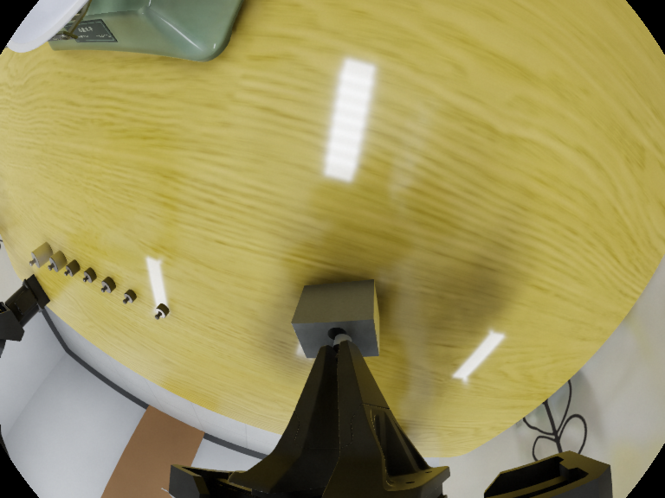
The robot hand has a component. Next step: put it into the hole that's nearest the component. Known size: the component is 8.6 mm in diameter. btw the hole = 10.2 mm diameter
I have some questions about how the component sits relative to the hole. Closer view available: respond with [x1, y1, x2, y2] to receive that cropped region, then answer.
[280, 300, 380, 400]
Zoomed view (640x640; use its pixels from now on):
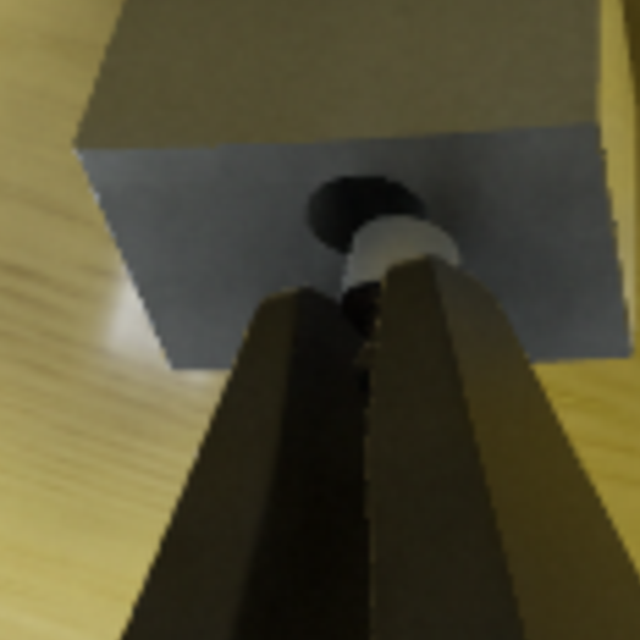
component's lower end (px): (406, 248)
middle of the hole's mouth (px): (367, 218)
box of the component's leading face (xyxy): [353, 212, 459, 281]
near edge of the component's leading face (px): (412, 214)
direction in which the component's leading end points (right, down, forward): [0.18, -0.50, 0.85]
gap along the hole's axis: 2 mm
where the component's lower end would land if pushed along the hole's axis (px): (408, 230)
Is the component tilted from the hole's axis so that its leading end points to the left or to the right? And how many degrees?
right, 3°
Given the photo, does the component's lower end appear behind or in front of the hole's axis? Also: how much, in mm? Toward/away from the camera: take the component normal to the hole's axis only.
behind, 1 mm
